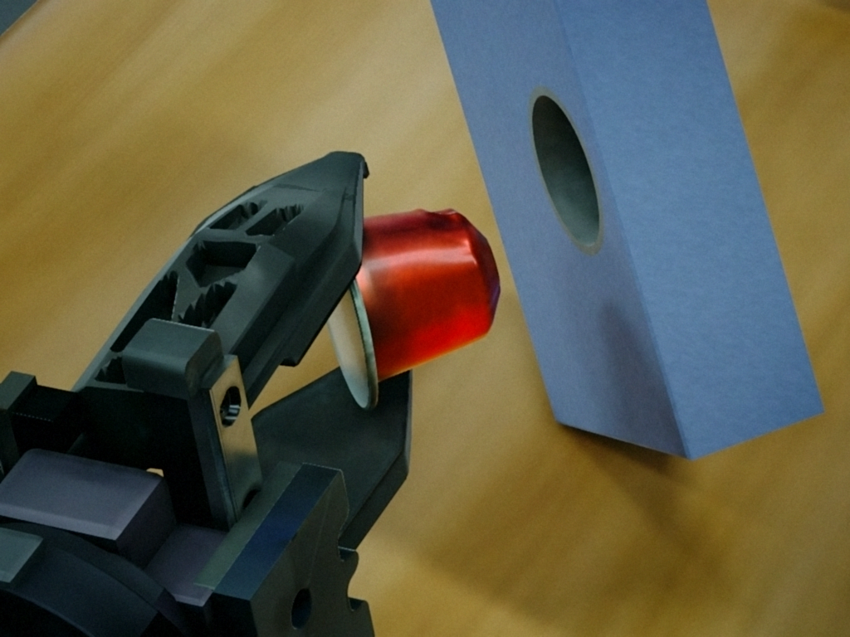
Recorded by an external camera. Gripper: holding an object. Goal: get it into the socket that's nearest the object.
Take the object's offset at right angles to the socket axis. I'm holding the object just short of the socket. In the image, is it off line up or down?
down
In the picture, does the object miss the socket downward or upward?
It misses downward in the picture.
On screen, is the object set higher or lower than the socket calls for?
lower
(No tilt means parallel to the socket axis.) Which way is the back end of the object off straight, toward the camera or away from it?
Away from the camera, by 4°.
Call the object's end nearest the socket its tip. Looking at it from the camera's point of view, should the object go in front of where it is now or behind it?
behind
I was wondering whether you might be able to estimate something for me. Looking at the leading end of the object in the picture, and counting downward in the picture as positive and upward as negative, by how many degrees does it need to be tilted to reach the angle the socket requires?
-4°
